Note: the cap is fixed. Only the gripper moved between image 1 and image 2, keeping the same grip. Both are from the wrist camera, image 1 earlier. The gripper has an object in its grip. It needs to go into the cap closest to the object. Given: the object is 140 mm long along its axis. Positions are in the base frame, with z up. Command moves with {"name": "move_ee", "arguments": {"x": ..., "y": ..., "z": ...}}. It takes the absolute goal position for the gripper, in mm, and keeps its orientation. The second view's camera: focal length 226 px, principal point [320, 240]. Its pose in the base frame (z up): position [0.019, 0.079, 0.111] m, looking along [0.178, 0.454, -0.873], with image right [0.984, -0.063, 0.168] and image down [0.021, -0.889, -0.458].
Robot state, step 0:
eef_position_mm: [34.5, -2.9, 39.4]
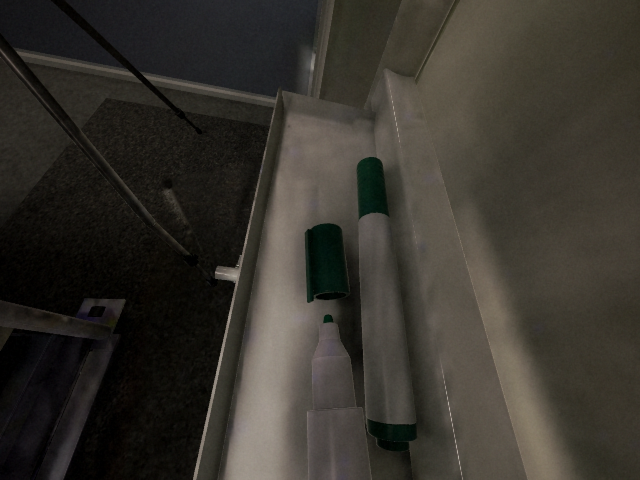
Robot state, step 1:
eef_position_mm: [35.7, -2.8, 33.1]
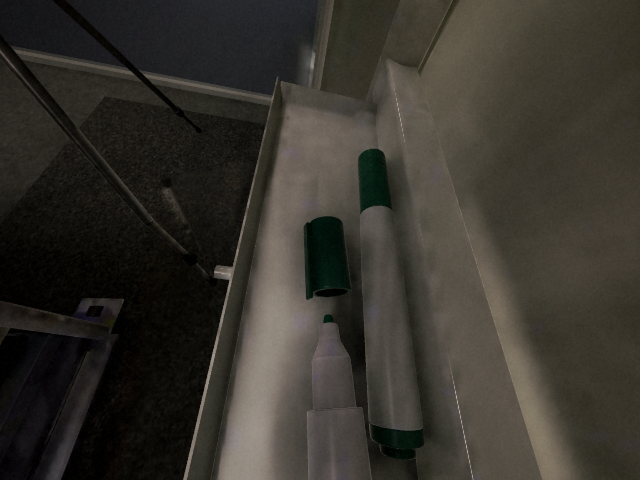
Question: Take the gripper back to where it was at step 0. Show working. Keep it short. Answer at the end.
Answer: Now at [35.7, -2.8, 33.1]
Move by [-1.2, -0.1, 6.3]
x: 35.7 - 1.2 = 34.5
y: -2.8 - 0.1 = -2.9
z: 33.1 + 6.3 = 39.4
=> {"name": "move_ee", "arguments": {"x": 34.5, "y": -2.9, "z": 39.4}}
